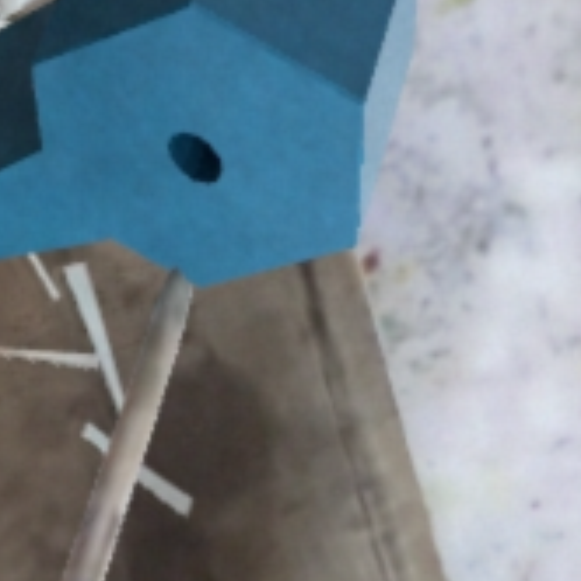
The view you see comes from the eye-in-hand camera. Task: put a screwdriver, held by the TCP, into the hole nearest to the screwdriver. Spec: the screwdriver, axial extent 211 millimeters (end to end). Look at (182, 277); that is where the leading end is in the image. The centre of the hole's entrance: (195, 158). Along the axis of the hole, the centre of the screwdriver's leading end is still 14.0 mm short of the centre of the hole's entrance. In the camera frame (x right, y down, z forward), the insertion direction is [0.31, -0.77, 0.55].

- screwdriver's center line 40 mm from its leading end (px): (98, 535)
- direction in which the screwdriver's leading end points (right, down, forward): [0.27, -0.68, 0.68]
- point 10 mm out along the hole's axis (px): (172, 221)
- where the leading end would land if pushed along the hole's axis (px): (214, 188)

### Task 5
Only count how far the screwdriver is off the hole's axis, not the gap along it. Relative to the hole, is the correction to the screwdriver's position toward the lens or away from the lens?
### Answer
Toward the lens

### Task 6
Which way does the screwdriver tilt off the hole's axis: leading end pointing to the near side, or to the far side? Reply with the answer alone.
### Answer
far side

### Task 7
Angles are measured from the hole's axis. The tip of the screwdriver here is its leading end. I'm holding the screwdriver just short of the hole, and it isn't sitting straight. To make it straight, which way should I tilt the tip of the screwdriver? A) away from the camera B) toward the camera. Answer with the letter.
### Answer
B

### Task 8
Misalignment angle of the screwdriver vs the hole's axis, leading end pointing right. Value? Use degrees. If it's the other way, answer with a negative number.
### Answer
-1
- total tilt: 9°
